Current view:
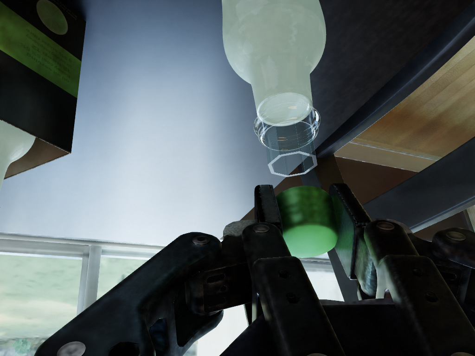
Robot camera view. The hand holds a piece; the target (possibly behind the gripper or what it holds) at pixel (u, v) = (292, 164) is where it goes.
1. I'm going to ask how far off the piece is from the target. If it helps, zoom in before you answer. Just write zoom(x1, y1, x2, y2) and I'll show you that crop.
zoom(230, 110, 400, 280)
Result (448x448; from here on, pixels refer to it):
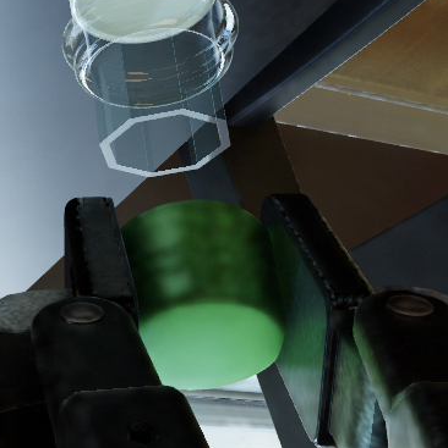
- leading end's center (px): (187, 251)
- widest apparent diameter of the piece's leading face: 168 px
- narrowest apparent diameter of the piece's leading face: 102 px
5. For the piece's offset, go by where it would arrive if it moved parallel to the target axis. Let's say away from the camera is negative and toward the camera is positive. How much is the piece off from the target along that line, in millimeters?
-10 mm
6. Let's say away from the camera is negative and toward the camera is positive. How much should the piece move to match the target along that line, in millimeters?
+10 mm
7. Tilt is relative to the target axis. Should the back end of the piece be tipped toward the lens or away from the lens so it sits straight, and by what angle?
Away from the lens, 14.0°
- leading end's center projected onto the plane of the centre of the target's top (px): (175, 173)
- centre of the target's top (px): (165, 144)
